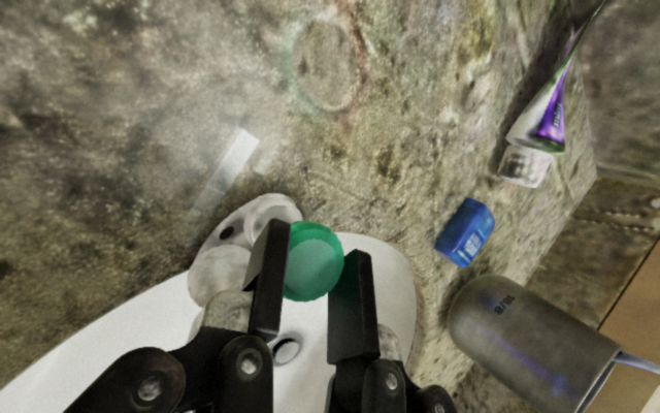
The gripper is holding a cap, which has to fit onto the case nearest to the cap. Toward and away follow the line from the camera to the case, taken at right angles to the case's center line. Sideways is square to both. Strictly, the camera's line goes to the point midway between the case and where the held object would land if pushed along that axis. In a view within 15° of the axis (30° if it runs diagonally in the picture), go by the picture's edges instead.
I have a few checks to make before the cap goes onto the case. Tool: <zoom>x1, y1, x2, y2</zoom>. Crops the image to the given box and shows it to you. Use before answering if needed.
<zoom>210, 150, 370, 310</zoom>
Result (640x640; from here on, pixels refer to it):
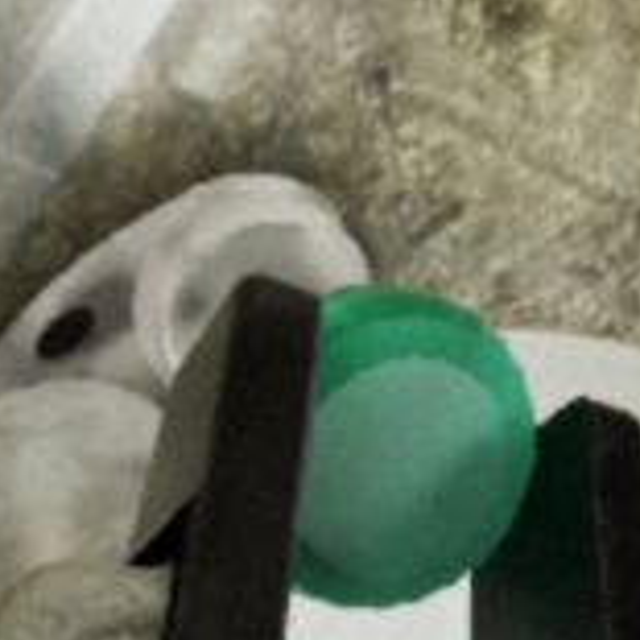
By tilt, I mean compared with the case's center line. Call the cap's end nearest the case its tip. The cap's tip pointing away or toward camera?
away
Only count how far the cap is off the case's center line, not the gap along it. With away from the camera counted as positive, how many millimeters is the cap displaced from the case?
3.0 mm
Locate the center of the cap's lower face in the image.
(369, 433)
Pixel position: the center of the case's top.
(267, 318)
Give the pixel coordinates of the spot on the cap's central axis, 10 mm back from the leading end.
(402, 469)
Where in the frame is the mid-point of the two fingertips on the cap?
(409, 387)
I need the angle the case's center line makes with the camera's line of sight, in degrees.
33 deg
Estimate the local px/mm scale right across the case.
8.8
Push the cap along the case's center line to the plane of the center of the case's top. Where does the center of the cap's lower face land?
(281, 334)
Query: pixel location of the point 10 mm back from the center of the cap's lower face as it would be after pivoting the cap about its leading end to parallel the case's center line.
(415, 486)
